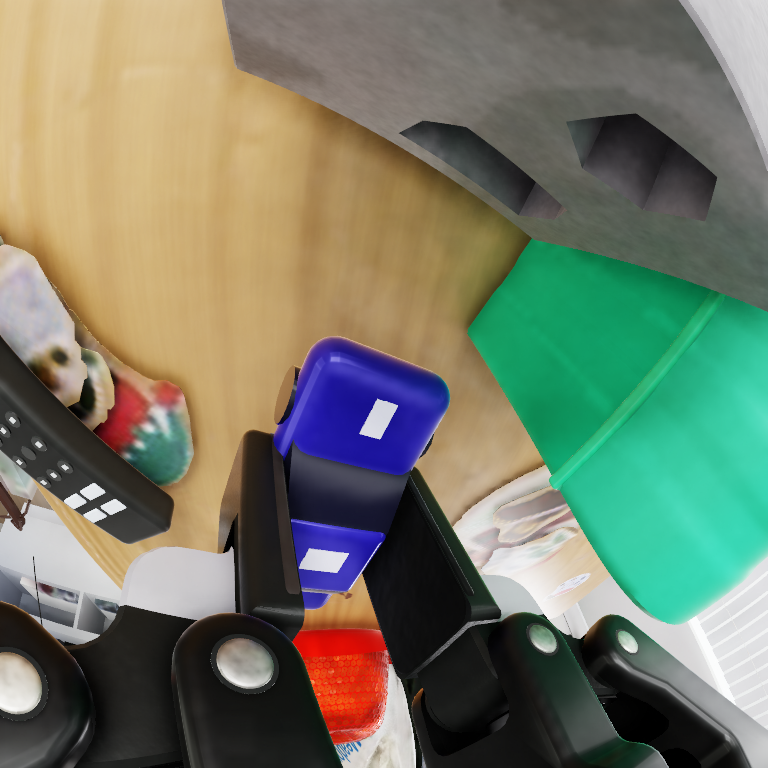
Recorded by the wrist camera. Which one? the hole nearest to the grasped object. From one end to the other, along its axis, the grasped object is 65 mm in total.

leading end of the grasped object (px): (393, 357)
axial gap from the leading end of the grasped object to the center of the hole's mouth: 34.8 mm
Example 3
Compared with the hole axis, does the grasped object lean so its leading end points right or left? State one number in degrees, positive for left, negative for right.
1.2
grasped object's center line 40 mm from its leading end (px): (305, 531)
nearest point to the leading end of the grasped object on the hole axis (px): (392, 353)
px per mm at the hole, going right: 6.1
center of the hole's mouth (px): (489, 172)
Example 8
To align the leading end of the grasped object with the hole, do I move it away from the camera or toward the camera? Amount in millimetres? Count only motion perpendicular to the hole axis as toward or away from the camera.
away, 2.9 mm
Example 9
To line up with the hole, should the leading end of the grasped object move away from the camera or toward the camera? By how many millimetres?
away, 2.9 mm
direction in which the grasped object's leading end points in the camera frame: [0.44, -0.85, -0.28]
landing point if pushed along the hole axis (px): (495, 168)
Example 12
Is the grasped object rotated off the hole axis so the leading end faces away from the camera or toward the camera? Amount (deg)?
toward, 0.7°
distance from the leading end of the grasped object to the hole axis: 2.9 mm
